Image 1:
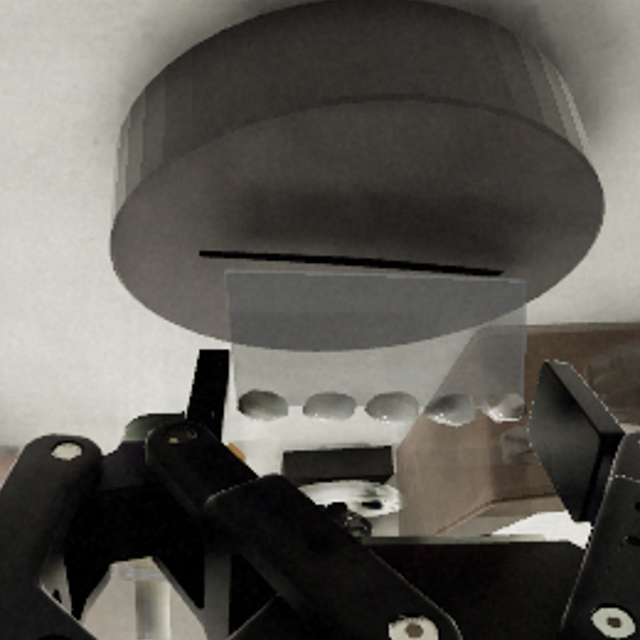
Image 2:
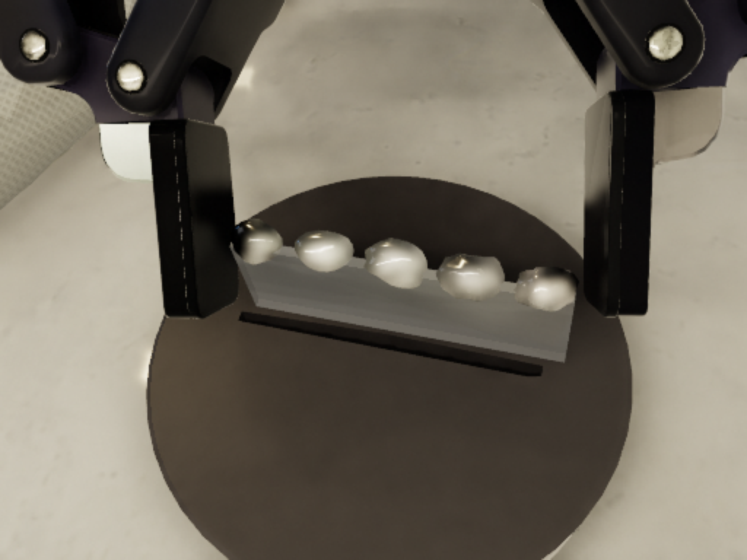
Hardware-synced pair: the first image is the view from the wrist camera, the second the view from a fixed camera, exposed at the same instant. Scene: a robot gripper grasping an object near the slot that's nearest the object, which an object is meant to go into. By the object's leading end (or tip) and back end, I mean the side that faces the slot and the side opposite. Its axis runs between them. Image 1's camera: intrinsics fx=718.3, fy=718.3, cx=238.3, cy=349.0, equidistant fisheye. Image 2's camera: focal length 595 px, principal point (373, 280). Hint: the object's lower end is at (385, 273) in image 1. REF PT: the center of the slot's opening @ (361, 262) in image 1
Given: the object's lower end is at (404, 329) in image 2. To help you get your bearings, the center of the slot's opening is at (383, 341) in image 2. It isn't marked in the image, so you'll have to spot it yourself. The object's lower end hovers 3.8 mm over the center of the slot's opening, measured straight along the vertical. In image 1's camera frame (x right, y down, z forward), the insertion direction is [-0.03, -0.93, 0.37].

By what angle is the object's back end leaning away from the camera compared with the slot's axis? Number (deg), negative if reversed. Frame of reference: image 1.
8
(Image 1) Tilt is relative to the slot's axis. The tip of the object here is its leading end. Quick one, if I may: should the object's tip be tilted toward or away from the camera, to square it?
Away
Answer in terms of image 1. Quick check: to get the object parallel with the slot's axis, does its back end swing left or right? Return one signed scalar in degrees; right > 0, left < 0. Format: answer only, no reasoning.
2
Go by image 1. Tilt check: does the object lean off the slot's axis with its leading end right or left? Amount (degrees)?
right, 2°
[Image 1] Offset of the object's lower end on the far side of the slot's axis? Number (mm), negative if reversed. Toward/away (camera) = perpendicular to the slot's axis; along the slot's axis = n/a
-0.1
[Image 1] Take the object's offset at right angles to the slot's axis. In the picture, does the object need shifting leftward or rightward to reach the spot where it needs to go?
It needs shifting leftward.
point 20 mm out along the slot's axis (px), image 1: (370, 340)
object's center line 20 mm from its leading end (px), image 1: (392, 357)
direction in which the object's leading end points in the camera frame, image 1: [-0.02, -0.97, 0.23]
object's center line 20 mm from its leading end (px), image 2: (402, 292)
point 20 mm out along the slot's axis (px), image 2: (379, 295)
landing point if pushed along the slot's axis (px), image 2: (405, 337)
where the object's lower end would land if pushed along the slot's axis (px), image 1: (383, 259)
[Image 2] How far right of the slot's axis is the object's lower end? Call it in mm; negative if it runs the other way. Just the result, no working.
5.3
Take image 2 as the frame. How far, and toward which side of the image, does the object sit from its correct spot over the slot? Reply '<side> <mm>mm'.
right 5.3mm
